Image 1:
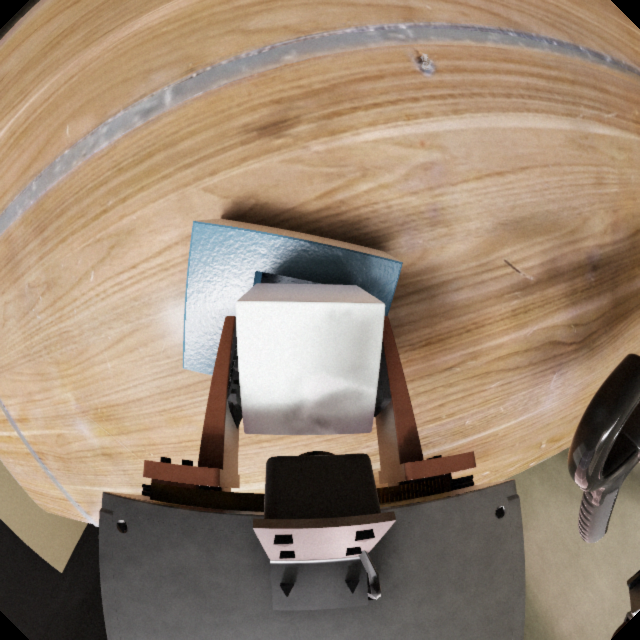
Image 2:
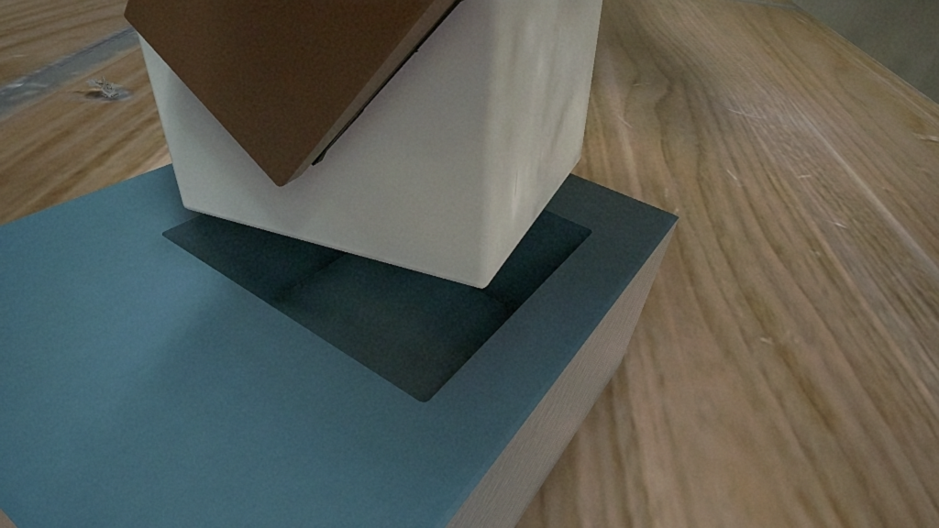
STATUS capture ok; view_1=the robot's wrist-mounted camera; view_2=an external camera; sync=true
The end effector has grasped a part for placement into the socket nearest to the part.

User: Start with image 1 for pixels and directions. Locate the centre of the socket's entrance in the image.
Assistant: (297, 330)

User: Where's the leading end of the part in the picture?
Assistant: (305, 335)

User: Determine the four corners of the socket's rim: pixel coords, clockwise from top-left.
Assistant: (255, 270), (358, 291), (334, 382), (242, 365)

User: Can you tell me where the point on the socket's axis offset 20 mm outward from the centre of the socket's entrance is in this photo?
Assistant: (295, 346)

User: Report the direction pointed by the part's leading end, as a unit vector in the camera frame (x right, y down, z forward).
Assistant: [-0.08, -0.24, 0.97]

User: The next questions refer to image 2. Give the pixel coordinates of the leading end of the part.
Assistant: (403, 182)

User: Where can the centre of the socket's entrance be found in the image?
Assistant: (393, 232)

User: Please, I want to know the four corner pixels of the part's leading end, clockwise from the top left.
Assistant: (181, 209), (356, 119), (581, 160), (485, 292)

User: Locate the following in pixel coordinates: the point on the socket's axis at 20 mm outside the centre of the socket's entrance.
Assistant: (397, 132)

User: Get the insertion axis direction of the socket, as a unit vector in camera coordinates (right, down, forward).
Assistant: [-0.11, 0.79, 0.61]

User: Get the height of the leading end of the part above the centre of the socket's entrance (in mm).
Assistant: 8.0 mm

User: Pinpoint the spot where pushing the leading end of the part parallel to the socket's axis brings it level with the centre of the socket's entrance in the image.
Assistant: (401, 218)

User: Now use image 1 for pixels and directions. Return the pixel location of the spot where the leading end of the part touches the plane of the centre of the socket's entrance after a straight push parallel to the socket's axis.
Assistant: (305, 329)

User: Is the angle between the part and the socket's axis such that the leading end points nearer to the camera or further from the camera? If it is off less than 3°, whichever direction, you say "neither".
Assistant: Further

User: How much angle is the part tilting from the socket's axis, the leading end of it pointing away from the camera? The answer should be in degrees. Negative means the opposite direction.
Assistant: 7

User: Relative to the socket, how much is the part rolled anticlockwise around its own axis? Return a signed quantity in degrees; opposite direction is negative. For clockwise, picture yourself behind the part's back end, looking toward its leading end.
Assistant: 10

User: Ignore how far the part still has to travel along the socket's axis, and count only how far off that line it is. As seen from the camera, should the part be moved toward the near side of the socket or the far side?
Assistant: far

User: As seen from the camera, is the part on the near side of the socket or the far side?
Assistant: near

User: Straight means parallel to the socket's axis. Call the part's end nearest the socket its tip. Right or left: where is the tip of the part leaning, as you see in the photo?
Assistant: left

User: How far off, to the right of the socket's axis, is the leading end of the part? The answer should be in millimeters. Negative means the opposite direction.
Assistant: 4.8

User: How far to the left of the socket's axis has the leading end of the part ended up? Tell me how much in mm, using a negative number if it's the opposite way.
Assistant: -4.8

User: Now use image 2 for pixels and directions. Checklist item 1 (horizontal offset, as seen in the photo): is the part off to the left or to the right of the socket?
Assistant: Right

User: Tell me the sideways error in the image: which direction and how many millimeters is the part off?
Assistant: Right, 1.4 mm
